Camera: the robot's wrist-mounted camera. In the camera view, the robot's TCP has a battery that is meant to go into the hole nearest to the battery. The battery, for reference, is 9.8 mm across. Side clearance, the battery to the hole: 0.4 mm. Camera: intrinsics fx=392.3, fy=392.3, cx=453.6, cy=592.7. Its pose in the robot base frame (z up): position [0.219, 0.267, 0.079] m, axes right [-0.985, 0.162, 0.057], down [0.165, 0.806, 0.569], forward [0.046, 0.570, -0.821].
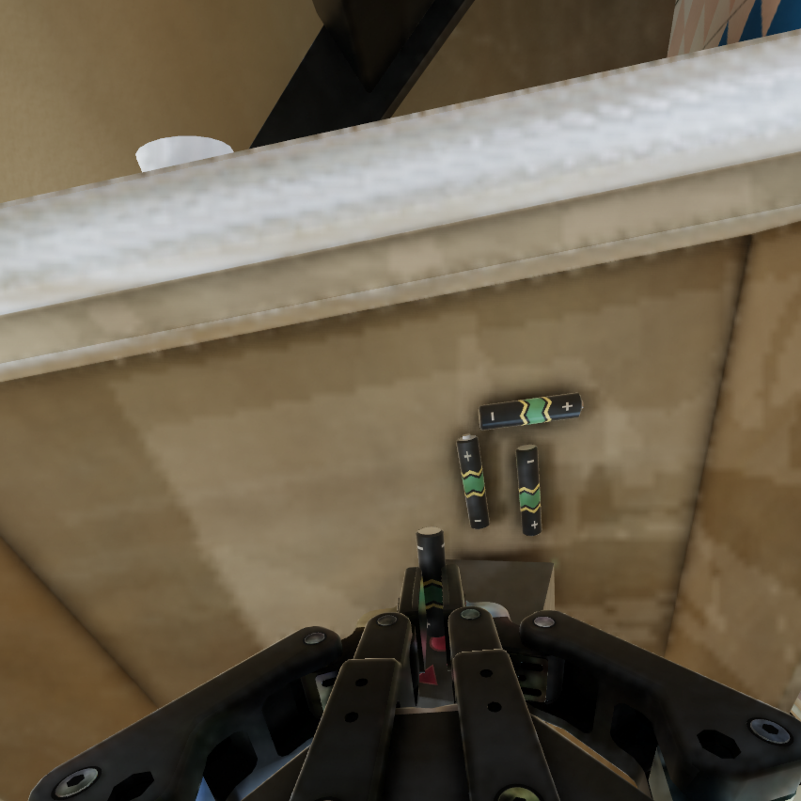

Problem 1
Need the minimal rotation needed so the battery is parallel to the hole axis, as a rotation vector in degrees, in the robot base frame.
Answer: [-7, 0, 7]
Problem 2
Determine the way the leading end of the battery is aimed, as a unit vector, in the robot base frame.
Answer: [0.12, 0.99, 0.11]
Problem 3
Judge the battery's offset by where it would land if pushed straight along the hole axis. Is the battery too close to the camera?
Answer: No.
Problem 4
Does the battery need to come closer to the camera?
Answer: Yes.
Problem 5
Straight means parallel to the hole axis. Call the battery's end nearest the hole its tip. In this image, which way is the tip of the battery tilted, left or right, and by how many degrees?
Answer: Left, 7.6 degrees
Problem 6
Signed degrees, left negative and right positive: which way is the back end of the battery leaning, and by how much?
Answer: +7.6°
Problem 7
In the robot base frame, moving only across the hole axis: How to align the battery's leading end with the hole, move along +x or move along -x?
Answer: -x
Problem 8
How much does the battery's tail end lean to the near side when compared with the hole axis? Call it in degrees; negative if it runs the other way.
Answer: -5.7
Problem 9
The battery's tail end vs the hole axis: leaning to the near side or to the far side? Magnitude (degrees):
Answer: 5.7° to the far side
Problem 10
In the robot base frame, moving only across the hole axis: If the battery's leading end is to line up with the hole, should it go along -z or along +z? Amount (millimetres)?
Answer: 1.7 mm +z
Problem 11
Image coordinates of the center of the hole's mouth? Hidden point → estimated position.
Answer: (444, 640)
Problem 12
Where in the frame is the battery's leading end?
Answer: (437, 634)
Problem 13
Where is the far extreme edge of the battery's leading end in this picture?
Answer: (436, 628)
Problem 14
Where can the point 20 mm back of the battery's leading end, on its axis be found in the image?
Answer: (434, 590)
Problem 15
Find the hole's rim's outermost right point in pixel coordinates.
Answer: (457, 637)
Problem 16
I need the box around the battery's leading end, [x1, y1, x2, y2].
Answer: [427, 628, 448, 640]
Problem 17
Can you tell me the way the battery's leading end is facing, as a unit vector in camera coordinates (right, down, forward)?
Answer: [0.05, 0.88, 0.47]
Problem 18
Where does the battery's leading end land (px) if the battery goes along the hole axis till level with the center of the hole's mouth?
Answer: (438, 638)
